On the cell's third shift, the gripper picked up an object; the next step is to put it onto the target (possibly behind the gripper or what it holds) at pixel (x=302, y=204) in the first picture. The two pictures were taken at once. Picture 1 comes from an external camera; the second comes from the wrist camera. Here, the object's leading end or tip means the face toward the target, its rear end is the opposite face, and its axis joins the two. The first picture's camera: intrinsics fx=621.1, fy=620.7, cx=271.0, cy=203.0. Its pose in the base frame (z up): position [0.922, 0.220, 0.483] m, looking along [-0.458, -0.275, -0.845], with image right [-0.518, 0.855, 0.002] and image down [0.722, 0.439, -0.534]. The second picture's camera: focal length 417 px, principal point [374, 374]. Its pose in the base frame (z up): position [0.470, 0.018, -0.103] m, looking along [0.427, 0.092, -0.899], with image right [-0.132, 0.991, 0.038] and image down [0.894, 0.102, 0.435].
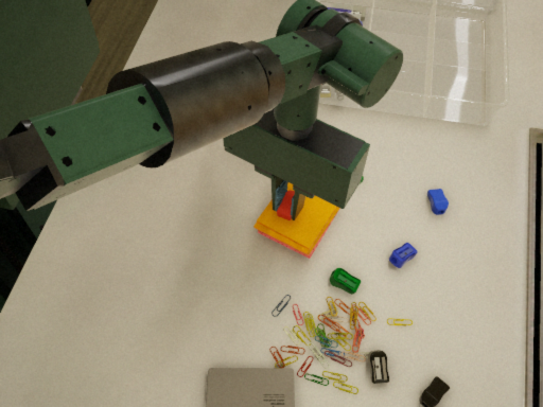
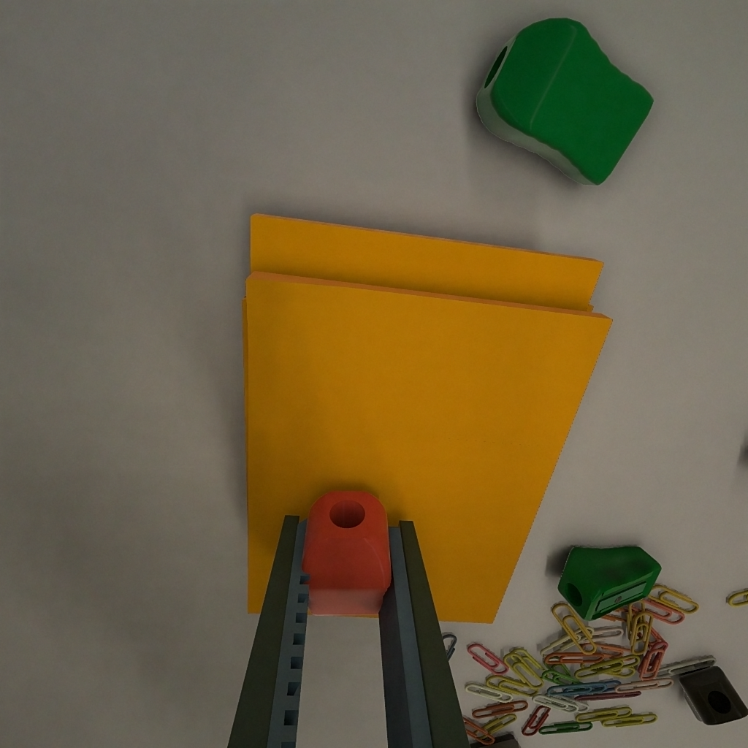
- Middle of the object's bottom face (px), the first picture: [289, 207]
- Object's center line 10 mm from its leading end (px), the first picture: [289, 203]
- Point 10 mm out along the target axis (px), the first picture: [303, 200]
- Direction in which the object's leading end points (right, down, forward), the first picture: [0.04, 0.48, 0.88]
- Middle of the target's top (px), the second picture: [399, 490]
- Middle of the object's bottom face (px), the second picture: [347, 539]
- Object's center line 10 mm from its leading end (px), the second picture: [346, 574]
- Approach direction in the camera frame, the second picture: [-0.04, -0.44, 0.90]
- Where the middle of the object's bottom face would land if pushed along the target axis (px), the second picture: [347, 528]
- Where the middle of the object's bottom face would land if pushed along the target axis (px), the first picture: [289, 208]
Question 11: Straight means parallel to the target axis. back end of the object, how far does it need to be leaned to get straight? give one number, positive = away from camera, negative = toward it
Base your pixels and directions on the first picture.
+4°
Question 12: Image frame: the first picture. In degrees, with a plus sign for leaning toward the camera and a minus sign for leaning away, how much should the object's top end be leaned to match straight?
-4°
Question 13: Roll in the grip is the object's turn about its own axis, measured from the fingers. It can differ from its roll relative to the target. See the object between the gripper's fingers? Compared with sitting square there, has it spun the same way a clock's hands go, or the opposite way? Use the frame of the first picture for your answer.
It has spun the opposite way to a clock's hands, by 5°.
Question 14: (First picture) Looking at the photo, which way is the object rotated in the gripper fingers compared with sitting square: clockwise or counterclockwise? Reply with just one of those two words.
counterclockwise
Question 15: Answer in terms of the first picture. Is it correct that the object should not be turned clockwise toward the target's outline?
No
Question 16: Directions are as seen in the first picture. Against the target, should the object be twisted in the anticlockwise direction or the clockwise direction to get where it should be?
clockwise
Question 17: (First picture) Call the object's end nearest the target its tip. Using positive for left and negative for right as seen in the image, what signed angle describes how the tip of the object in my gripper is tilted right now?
-2°
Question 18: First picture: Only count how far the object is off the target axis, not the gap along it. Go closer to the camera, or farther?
Farther.
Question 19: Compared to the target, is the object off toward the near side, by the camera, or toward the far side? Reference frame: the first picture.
Toward the near side, 7.4 mm.
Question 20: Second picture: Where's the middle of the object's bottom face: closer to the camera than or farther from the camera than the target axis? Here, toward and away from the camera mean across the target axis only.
Farther
